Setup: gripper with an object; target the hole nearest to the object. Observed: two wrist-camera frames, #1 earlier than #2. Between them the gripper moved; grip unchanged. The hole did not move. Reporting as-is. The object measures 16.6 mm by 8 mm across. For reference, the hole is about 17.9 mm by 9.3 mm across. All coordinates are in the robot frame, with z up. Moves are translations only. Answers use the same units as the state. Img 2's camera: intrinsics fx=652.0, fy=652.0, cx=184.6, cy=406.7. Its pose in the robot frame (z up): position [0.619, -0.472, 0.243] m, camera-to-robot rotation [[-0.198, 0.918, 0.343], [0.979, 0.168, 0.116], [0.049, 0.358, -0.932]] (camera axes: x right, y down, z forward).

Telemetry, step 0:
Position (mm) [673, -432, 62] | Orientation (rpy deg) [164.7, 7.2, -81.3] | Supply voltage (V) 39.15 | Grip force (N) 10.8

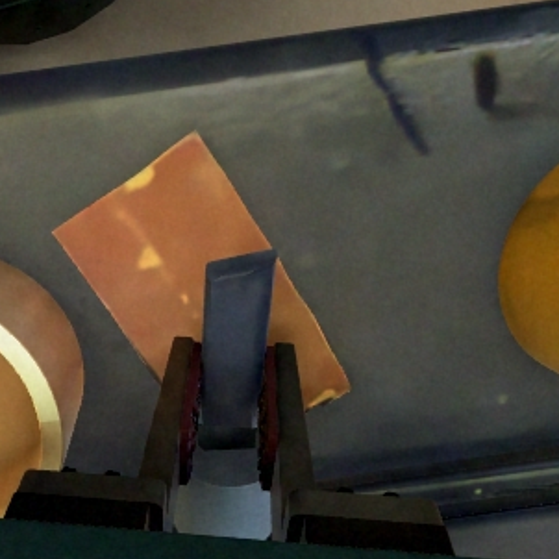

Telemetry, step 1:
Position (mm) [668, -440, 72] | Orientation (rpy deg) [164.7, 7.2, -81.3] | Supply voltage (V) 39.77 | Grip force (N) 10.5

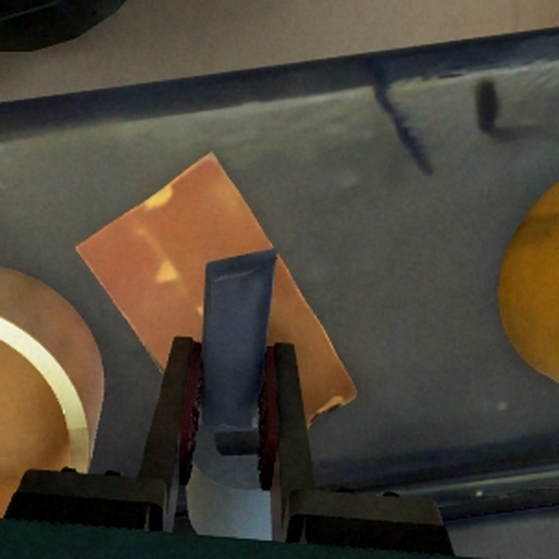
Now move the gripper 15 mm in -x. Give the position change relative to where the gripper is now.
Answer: [-15, 0, 0]
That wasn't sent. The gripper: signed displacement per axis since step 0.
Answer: [-5, -8, 10]
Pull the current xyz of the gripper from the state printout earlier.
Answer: [668, -440, 72]
